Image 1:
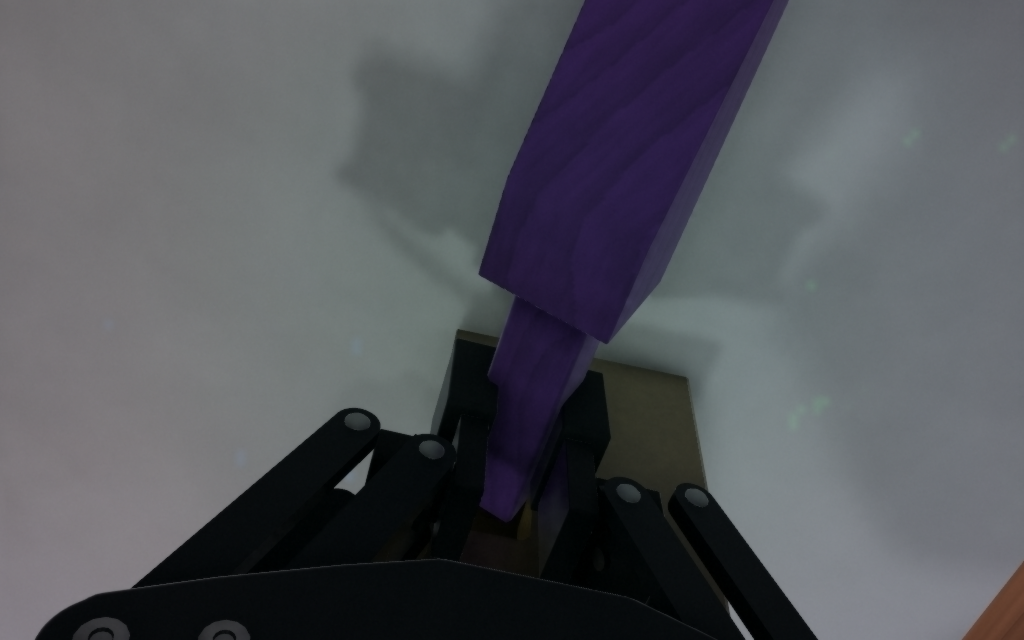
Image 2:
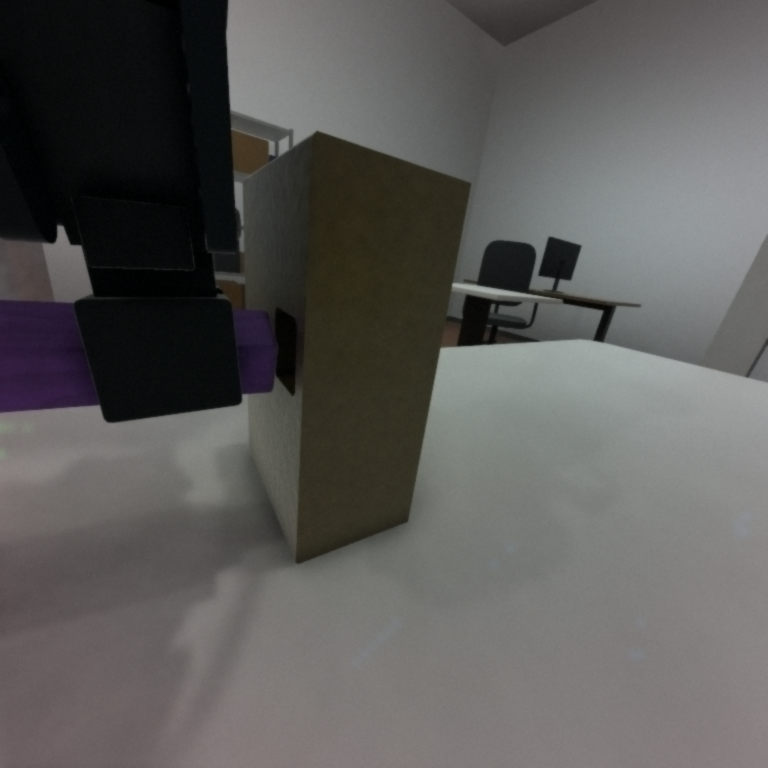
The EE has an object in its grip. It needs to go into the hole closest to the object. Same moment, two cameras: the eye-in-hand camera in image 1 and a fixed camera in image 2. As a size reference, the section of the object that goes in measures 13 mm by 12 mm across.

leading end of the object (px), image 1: (494, 486)
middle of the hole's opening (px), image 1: (491, 498)
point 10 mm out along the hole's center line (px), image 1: (502, 458)
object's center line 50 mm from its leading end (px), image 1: (587, 245)
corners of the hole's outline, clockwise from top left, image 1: (455, 458), (534, 474), (530, 541), (443, 524)
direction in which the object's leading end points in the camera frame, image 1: [-0.27, 0.78, 0.56]
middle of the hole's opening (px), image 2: (284, 350)
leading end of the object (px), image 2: (271, 352)
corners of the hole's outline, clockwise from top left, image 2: (275, 305), (297, 319), (294, 399), (274, 374)
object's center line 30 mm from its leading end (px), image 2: (74, 355)
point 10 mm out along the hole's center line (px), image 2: (231, 352)
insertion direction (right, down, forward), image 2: [0.84, -0.09, 0.53]
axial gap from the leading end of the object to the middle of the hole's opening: 2.7 mm
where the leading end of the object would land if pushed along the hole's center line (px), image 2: (284, 351)
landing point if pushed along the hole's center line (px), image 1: (491, 497)

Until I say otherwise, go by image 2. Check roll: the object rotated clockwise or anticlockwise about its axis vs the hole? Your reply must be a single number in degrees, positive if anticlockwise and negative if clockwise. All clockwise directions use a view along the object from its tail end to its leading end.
-24.4

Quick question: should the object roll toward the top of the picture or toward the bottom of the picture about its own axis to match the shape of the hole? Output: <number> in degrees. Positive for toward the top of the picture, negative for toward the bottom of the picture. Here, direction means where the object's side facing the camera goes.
24.4

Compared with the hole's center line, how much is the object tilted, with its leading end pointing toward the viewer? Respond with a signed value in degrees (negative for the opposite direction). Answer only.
3.5

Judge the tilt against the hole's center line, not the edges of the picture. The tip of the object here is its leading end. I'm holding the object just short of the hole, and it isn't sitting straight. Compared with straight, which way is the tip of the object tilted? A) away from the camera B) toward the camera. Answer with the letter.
B

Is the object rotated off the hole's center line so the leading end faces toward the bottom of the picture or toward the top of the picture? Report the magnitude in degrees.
down, 0.9 degrees
